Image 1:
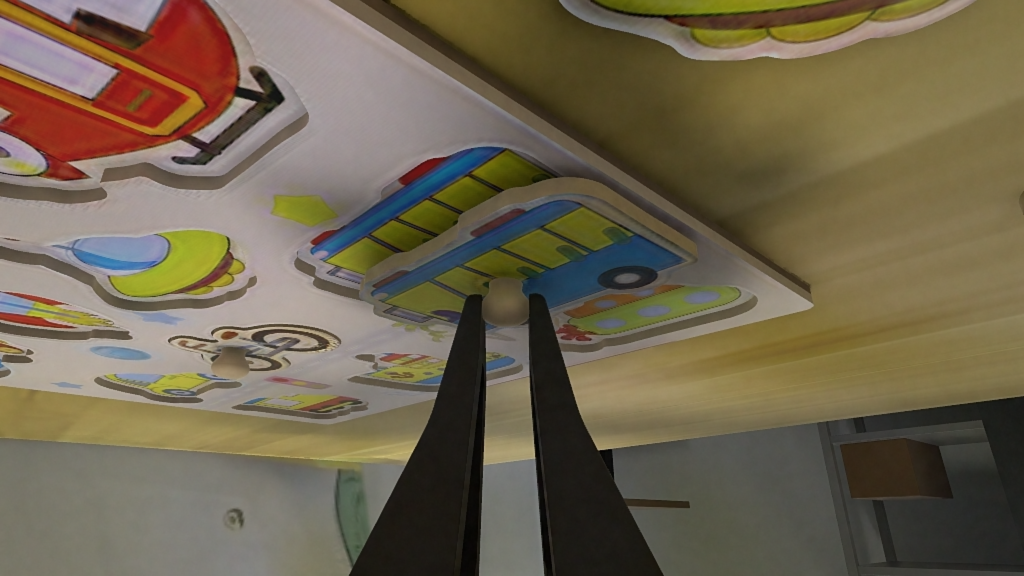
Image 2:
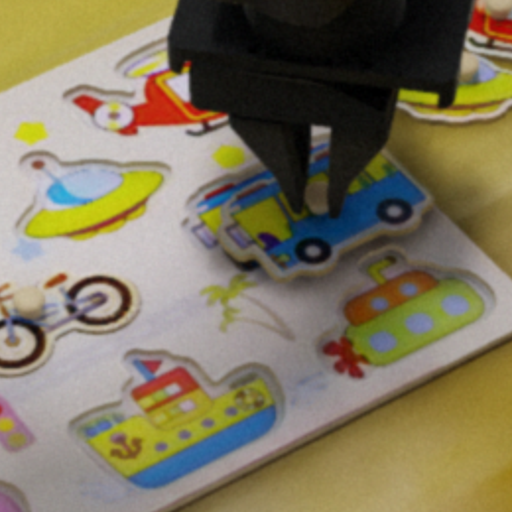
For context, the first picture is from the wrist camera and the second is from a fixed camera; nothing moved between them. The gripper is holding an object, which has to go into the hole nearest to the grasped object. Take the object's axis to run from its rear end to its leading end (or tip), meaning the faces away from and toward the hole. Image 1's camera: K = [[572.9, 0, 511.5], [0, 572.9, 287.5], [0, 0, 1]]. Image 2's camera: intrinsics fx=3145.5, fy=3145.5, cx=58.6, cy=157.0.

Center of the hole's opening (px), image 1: [446, 255]
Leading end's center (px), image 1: [507, 273]
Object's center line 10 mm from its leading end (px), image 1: [507, 312]
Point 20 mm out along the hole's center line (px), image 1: [443, 337]
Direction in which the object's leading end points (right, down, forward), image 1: [0.00, -0.92, 0.39]
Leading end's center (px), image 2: [319, 215]
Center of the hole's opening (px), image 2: [285, 204]
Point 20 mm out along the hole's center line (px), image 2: [285, 167]
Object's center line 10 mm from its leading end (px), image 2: [320, 197]
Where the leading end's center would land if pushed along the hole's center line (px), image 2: [319, 219]
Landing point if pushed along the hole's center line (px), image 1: [507, 264]
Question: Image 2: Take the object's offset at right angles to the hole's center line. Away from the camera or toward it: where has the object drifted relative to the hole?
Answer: Toward it
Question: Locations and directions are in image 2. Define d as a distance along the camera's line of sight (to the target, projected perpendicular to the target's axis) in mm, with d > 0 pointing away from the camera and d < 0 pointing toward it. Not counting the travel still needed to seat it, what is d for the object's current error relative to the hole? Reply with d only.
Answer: -7.9
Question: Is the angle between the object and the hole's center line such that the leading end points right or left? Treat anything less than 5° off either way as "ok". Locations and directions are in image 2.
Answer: ok
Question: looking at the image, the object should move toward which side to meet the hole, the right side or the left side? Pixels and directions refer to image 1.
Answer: the left side
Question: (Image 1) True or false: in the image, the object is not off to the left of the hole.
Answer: True
